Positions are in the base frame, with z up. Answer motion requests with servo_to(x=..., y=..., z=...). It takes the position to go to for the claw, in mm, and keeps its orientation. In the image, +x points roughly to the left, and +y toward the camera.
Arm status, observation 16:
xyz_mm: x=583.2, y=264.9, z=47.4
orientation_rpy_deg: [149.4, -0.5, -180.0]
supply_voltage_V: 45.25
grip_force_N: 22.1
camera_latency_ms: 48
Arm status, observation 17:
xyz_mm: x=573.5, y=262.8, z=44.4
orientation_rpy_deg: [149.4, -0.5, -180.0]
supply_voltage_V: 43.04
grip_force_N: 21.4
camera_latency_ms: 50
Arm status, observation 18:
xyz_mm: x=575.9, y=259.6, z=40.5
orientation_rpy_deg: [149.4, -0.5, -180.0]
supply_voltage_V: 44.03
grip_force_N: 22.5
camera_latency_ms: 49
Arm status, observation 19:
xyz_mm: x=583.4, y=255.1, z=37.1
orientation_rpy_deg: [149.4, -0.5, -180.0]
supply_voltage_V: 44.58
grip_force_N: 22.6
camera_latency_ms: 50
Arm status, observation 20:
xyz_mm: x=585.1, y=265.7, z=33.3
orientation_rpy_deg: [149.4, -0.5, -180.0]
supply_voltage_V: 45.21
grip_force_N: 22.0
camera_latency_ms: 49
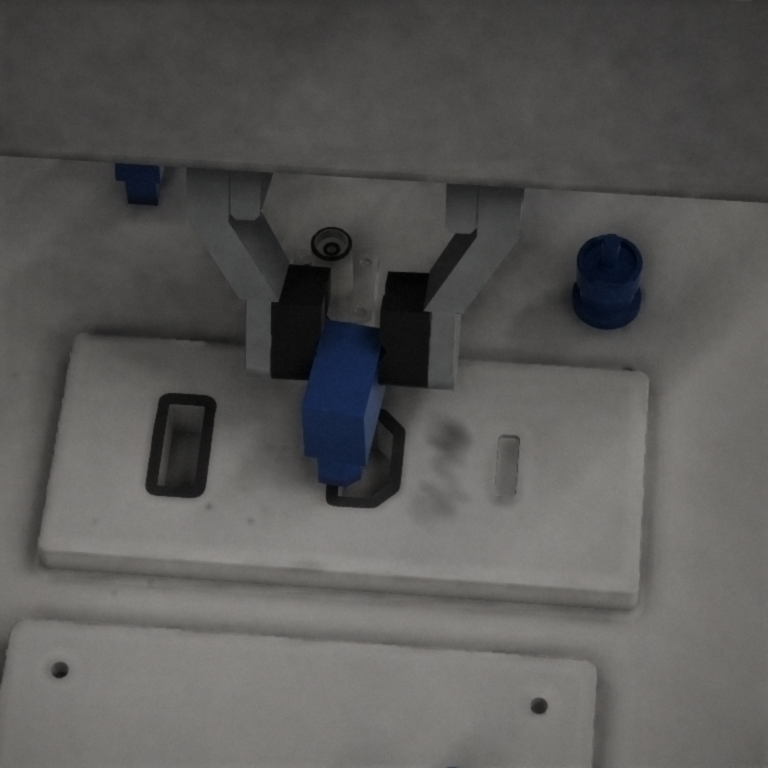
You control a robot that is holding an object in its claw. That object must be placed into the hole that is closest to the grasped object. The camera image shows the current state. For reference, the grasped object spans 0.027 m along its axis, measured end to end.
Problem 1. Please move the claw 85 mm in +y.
servo_to(x=585.1, y=350.7, z=33.3)
